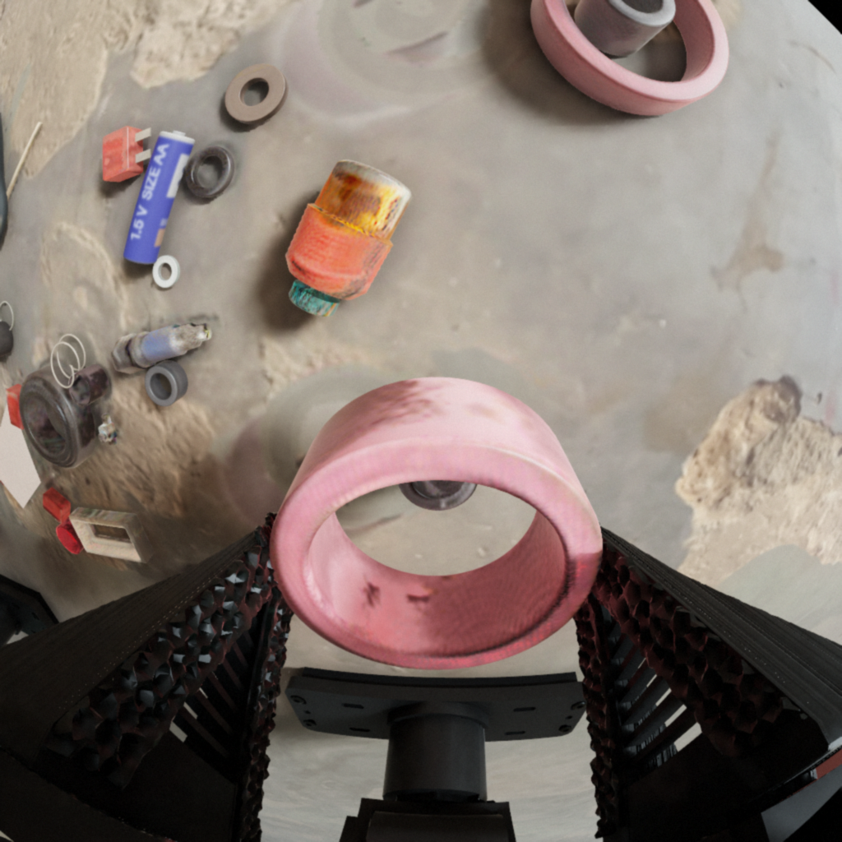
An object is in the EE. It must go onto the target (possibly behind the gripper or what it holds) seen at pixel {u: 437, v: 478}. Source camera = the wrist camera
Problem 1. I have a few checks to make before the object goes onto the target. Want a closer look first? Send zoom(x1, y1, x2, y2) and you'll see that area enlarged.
zoom(210, 310, 610, 710)
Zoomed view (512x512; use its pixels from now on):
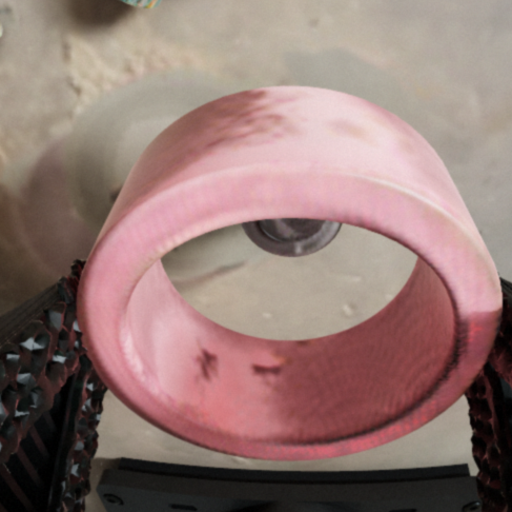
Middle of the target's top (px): (291,215)
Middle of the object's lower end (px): (288,248)
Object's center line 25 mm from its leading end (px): (289,339)
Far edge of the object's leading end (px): (284,361)
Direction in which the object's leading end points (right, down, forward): [0.03, -0.44, 0.90]
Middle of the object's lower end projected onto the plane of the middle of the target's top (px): (291,179)
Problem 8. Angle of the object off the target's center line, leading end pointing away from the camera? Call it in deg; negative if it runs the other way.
-2.5
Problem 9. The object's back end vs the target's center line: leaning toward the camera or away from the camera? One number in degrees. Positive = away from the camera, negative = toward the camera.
2.5
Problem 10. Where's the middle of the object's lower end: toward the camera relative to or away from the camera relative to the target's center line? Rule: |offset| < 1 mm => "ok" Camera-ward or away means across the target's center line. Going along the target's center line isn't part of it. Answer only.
Toward
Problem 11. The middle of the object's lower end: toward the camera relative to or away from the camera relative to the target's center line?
Toward
